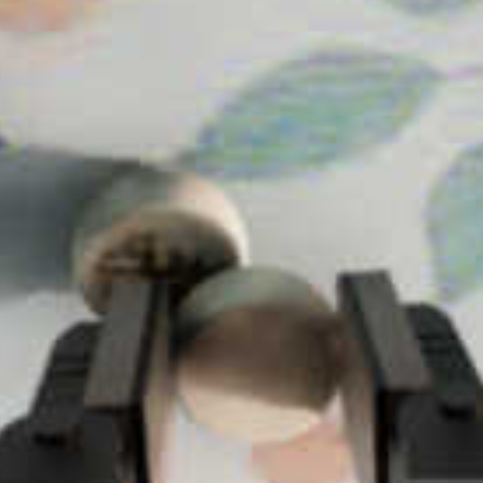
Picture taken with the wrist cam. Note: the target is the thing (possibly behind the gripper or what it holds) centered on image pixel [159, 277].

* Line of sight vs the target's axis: 38°
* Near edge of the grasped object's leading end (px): (256, 261)
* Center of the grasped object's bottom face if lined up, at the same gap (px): (159, 286)
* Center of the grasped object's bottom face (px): (254, 333)
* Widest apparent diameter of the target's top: 171 px
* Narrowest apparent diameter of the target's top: 134 px
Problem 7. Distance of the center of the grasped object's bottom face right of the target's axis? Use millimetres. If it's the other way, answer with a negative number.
13.5
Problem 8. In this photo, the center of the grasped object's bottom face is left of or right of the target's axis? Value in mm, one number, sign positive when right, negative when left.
13.5
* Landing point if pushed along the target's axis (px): (253, 323)
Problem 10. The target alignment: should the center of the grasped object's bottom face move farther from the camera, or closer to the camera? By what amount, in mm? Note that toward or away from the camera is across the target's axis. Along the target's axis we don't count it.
8.6 mm closer
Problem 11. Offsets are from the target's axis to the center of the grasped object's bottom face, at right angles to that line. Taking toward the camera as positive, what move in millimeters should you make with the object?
8.6 mm
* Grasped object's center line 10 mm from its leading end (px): (256, 376)
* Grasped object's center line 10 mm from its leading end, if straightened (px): (256, 382)
